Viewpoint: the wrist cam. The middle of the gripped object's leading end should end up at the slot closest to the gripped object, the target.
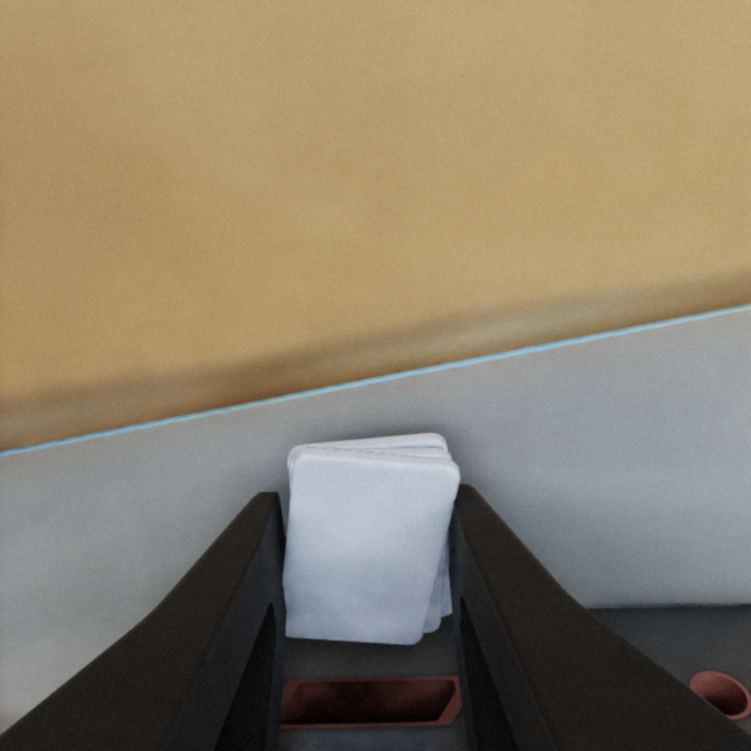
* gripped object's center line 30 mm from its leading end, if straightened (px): [370, 464]
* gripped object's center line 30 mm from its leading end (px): [371, 475]
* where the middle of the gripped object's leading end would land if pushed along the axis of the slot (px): [369, 669]
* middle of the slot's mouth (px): [367, 701]
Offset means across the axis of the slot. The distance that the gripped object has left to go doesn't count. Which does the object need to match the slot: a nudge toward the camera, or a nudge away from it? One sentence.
It needs a nudge toward the camera.
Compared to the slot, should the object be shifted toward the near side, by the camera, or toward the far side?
Toward the near side, 5.9 mm.
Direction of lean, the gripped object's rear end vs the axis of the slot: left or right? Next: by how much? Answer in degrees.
0 degrees
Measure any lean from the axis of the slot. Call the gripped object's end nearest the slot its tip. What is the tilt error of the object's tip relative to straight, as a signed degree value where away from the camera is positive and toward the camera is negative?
+5°
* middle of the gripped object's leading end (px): [369, 632]
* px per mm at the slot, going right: 6.8
